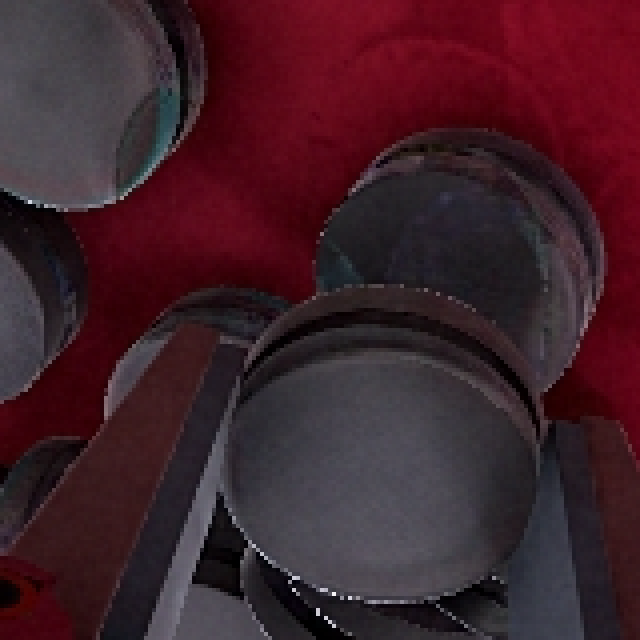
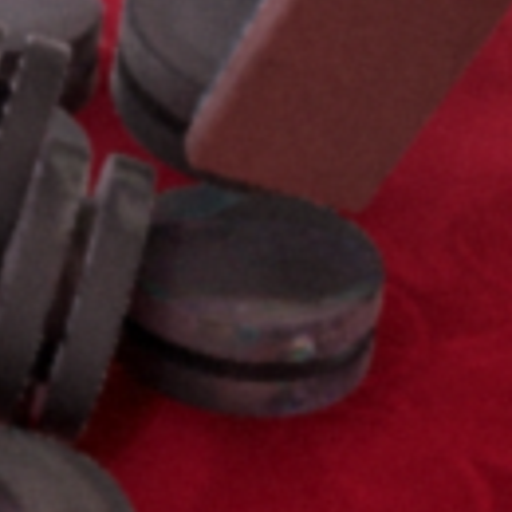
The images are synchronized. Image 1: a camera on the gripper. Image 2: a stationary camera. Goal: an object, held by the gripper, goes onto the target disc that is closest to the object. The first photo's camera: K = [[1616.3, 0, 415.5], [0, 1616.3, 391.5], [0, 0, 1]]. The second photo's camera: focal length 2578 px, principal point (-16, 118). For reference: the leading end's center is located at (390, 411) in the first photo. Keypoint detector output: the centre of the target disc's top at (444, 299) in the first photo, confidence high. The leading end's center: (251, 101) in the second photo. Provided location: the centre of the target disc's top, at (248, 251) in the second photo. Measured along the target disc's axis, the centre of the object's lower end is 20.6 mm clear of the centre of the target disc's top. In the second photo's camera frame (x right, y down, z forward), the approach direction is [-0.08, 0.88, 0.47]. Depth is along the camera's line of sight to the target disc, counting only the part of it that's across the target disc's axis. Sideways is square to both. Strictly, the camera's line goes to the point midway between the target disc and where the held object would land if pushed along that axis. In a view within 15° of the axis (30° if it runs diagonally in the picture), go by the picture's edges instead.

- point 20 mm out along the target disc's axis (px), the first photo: (390, 390)
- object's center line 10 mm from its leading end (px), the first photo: (380, 469)
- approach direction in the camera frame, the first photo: [0.31, -0.53, 0.79]
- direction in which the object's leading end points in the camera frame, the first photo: [0.10, -0.59, 0.80]
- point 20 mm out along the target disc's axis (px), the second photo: (269, 104)
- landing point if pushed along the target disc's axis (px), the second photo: (230, 252)
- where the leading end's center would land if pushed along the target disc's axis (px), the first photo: (445, 316)
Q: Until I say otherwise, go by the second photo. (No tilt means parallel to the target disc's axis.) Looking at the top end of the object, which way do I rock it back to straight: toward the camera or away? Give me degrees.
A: Away from the camera, 12°
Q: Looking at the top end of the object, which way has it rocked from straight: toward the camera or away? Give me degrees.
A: Toward the camera, 12°
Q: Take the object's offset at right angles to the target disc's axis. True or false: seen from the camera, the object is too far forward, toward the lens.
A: True
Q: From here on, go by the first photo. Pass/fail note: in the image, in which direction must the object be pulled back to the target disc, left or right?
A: Left
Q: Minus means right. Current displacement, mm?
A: -1.1 mm
